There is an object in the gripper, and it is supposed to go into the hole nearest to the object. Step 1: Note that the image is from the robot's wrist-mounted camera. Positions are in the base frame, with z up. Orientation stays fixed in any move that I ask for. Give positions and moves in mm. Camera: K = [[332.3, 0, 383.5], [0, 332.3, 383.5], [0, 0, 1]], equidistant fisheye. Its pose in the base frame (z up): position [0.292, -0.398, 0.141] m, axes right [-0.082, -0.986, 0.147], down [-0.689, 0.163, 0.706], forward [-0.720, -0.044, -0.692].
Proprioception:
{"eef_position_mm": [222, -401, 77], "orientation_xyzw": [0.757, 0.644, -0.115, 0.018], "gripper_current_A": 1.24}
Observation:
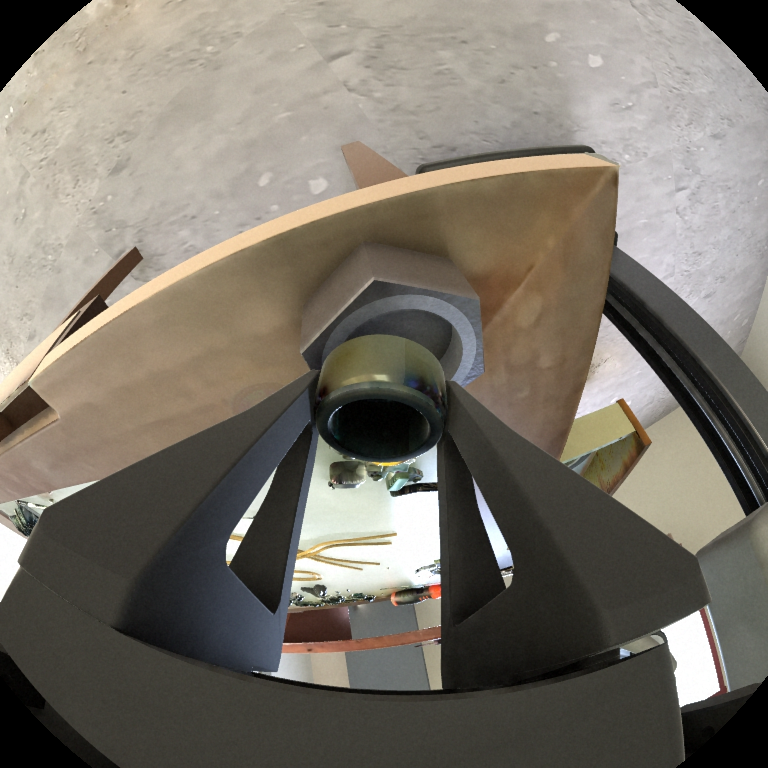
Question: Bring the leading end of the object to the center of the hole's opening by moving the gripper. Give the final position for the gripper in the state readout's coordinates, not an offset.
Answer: [224, -407, 73]
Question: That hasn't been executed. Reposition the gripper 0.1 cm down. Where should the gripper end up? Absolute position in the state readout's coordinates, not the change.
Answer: [222, -401, 76]
